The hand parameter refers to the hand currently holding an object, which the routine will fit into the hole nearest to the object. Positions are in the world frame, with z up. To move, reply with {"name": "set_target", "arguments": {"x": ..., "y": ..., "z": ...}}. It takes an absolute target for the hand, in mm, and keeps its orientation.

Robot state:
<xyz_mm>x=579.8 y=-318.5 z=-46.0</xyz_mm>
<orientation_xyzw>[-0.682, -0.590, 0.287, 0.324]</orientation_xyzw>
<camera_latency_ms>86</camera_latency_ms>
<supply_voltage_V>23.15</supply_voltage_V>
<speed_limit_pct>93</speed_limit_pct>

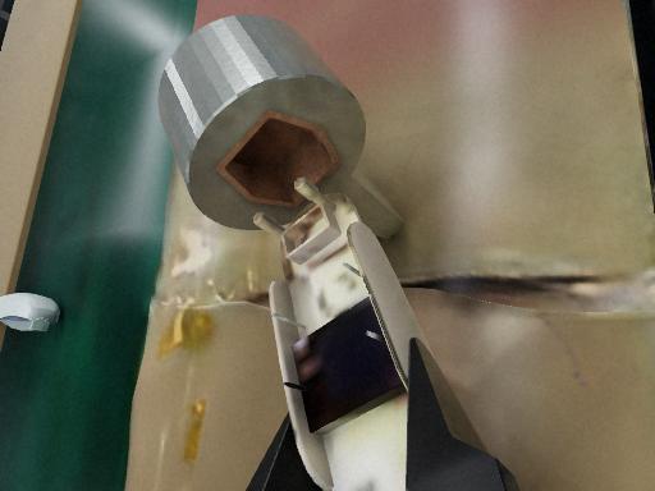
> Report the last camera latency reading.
86 ms
